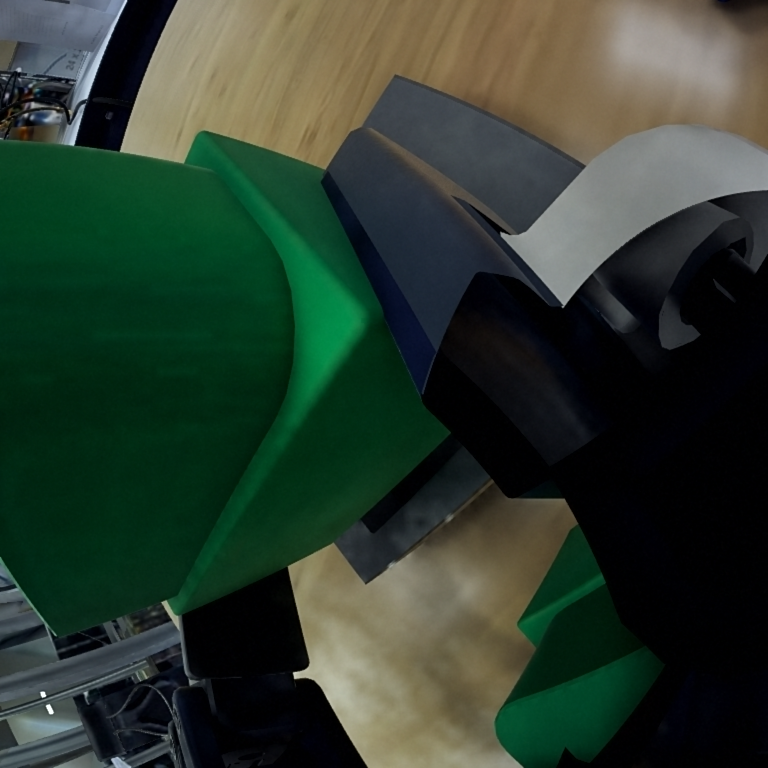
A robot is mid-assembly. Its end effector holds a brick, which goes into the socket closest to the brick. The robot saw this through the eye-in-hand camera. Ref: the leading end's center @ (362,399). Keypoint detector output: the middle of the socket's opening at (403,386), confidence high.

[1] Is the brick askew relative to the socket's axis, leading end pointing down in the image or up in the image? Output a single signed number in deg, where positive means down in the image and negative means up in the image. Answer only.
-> 0

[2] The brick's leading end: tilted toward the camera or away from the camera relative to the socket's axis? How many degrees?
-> 0°

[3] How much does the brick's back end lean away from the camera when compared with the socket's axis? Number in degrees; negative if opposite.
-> 0

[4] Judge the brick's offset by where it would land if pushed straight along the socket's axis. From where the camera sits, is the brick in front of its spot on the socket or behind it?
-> behind

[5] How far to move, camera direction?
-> 2.1 mm toward the camera.

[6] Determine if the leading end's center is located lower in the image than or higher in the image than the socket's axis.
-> lower

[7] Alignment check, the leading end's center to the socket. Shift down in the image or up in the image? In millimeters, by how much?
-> up, 0.8 mm

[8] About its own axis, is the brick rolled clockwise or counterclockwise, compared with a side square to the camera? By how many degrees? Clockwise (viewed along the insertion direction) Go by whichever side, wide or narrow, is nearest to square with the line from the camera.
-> counterclockwise, 33°

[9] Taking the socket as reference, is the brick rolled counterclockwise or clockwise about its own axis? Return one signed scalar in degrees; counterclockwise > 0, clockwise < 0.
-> -3

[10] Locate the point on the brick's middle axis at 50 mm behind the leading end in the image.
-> (61,455)

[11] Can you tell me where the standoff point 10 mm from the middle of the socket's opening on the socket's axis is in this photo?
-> (371,393)

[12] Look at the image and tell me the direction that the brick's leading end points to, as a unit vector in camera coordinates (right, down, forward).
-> [0.61, -0.10, 0.79]

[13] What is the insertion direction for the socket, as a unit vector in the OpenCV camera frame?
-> [0.61, -0.10, 0.79]

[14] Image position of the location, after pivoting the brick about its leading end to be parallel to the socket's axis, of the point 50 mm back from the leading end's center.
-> (61,458)

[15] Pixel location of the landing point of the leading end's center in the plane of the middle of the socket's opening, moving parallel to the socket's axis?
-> (395,392)
